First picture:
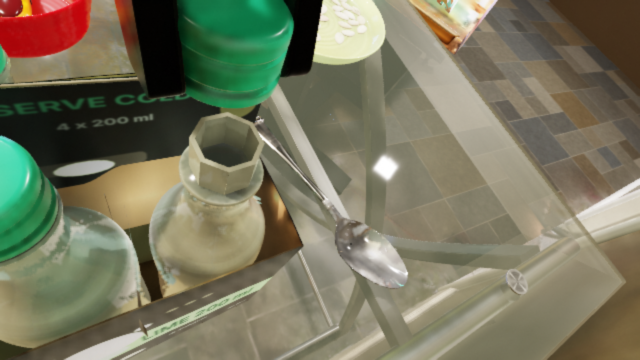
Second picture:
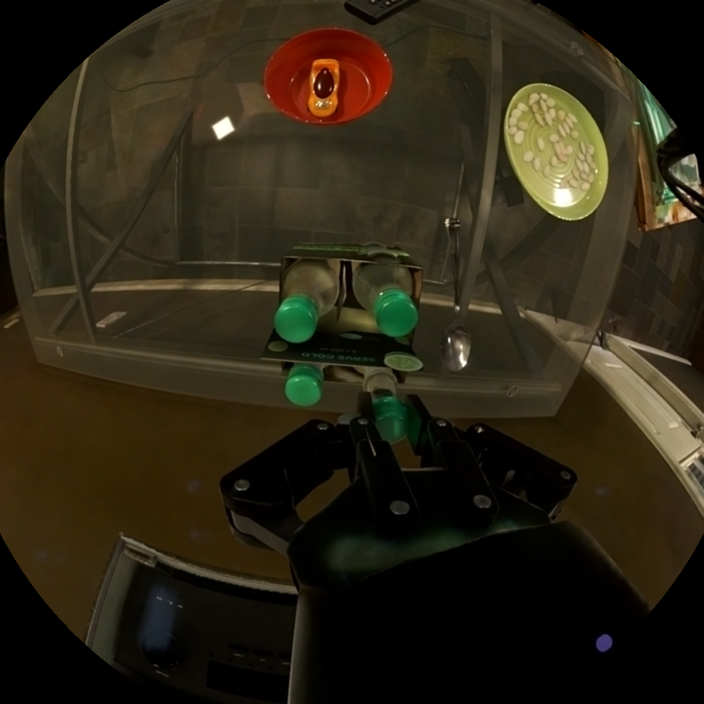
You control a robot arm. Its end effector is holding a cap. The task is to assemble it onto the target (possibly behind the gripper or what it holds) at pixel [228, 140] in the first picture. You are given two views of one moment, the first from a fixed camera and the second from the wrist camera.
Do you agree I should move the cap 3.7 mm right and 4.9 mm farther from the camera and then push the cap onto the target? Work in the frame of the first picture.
No. That move goes the wrong way. Shift the cap 3.7 mm right and 4.9 mm closer to the camera. Then guide it straight on.
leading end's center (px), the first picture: (224, 68)
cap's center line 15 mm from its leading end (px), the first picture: (230, 9)
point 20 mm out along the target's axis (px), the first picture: (237, 90)
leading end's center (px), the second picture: (385, 411)
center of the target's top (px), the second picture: (382, 398)
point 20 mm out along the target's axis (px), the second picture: (385, 417)
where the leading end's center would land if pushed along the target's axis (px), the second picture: (382, 391)
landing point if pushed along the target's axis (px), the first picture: (216, 124)

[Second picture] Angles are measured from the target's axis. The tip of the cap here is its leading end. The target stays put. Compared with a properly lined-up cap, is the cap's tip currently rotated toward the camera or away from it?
The tip is rotated 1.6° away from the camera.
